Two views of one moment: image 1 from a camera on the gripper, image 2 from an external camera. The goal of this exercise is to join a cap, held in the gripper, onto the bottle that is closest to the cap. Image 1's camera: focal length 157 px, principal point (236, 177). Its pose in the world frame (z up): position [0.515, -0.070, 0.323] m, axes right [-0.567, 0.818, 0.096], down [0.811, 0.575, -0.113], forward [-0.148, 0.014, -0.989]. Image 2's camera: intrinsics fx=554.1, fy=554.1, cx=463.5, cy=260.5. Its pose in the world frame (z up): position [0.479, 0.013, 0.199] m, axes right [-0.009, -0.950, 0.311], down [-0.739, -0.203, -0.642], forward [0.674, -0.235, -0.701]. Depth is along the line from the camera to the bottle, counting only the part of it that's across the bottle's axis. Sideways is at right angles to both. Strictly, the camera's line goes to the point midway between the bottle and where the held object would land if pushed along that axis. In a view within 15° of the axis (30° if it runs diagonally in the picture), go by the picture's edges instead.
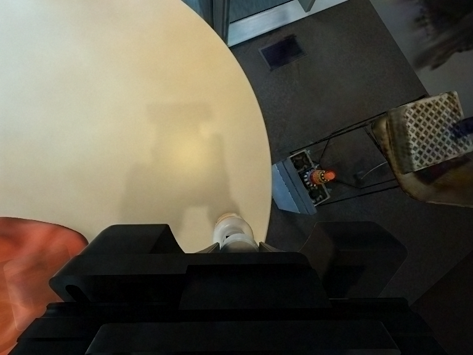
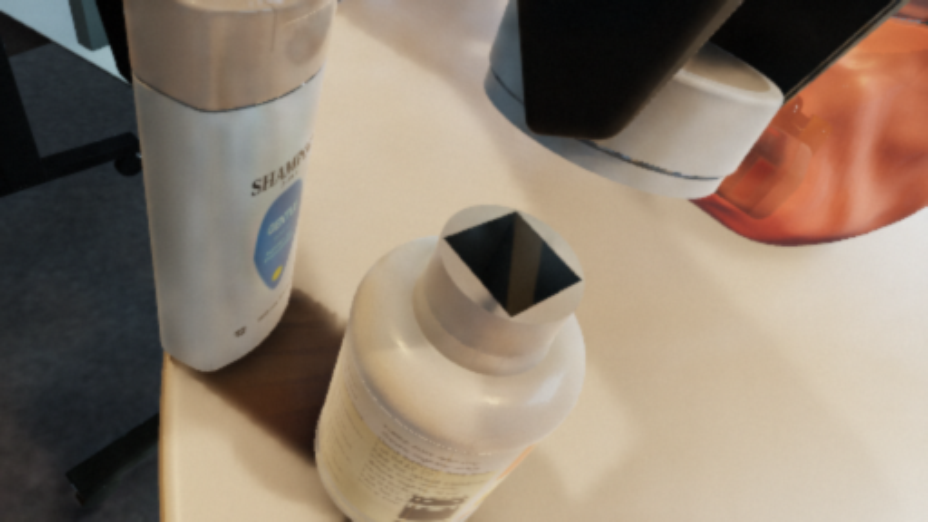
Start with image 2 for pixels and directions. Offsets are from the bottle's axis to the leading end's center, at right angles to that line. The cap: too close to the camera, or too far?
Too close

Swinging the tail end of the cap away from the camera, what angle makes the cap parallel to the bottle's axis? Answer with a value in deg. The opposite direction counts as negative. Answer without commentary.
-9.5

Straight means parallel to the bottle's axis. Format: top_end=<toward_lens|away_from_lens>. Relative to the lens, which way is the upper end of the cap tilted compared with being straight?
top_end=away_from_lens
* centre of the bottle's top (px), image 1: (235, 244)
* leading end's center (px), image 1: (239, 252)
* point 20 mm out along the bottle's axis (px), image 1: (236, 249)
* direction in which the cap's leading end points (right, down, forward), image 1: [0.02, -0.02, 1.00]
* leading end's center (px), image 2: (601, 125)
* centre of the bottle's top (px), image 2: (513, 259)
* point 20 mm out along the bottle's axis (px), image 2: (557, 185)
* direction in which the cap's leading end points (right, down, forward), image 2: [-0.33, 0.76, 0.57]
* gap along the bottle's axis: 35 mm
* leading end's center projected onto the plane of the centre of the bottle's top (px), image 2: (515, 270)
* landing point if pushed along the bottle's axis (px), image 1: (236, 242)

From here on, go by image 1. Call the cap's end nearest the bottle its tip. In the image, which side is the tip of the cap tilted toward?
Right

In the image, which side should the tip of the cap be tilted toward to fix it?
Left
